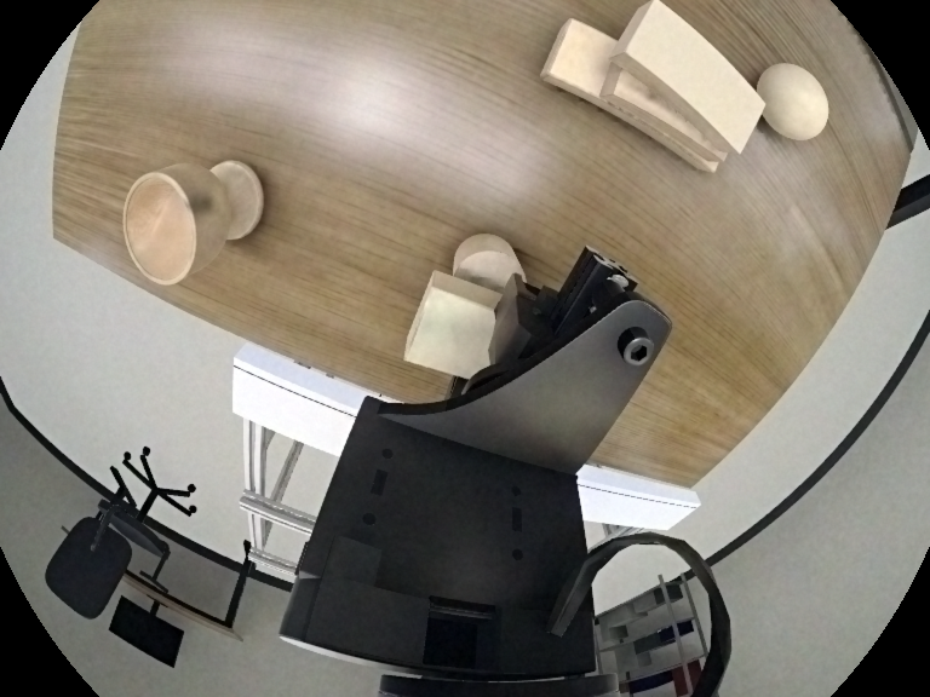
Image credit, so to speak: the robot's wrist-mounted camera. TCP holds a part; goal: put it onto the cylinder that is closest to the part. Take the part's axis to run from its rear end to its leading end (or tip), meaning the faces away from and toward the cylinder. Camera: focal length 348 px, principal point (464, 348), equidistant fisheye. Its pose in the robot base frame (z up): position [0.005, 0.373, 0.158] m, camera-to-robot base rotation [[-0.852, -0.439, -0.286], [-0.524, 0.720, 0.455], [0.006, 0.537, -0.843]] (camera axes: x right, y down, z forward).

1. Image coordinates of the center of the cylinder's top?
(489, 286)
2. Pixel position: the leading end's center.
(496, 331)
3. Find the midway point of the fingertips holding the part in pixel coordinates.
(503, 339)
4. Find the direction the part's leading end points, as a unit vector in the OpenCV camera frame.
[-0.02, -0.59, 0.81]
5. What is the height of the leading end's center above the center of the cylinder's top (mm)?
14.2 mm
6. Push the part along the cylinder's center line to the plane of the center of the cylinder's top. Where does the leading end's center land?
(493, 314)
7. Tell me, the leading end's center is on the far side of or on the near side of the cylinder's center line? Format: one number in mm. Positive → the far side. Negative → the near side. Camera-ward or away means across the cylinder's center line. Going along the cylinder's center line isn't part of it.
12.5
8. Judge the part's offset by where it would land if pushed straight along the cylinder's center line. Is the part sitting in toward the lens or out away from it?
out
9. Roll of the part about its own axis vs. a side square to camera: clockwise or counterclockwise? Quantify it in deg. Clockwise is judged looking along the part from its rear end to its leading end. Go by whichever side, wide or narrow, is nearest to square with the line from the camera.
clockwise, 33.6 degrees
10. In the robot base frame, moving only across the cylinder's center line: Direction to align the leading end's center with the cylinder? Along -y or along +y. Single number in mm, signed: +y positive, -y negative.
-9.5
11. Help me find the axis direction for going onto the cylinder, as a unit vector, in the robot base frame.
[0.00, 0.00, -1.00]
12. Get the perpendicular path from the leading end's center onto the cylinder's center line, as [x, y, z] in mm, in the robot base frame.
[8.2, -9.5, 0.0]
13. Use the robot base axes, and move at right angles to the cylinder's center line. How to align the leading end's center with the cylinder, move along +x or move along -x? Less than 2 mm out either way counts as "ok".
+x
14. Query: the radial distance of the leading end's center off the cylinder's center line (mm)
12.6 mm
